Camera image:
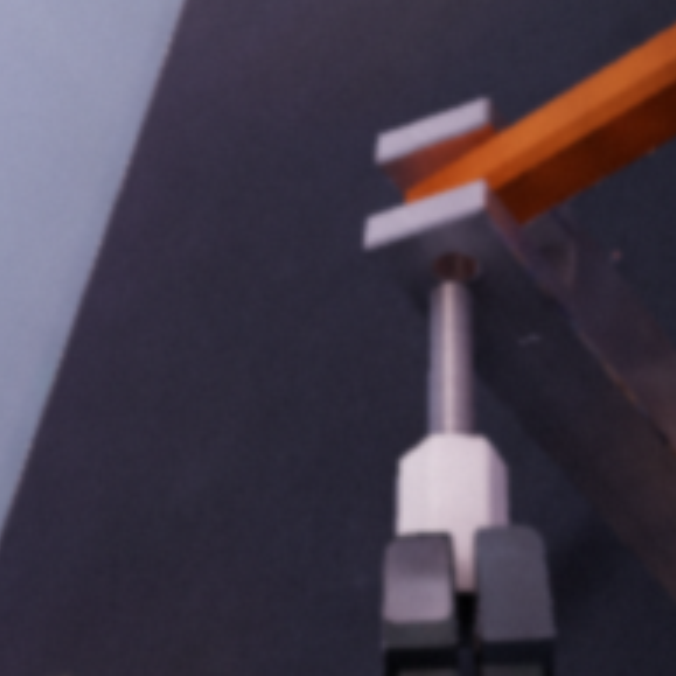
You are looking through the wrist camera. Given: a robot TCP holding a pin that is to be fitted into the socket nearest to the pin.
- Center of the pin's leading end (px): (451, 291)
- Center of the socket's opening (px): (455, 268)
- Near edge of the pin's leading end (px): (452, 277)
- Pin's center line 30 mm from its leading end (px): (452, 474)
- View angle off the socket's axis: 51.9°
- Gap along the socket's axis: 1.3 mm
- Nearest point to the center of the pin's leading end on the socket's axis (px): (454, 275)
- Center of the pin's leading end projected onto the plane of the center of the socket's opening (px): (451, 284)

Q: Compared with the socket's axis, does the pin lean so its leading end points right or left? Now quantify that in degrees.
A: Left, 4.3°

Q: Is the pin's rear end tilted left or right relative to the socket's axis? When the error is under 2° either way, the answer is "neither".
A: Right

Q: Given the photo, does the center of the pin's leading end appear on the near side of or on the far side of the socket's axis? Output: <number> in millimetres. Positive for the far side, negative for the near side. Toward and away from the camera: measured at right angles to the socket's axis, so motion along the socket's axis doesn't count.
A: 3.7

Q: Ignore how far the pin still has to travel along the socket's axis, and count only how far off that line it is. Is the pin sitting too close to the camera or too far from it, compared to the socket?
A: Too far

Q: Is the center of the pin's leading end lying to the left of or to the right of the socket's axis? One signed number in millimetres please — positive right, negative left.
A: -0.3
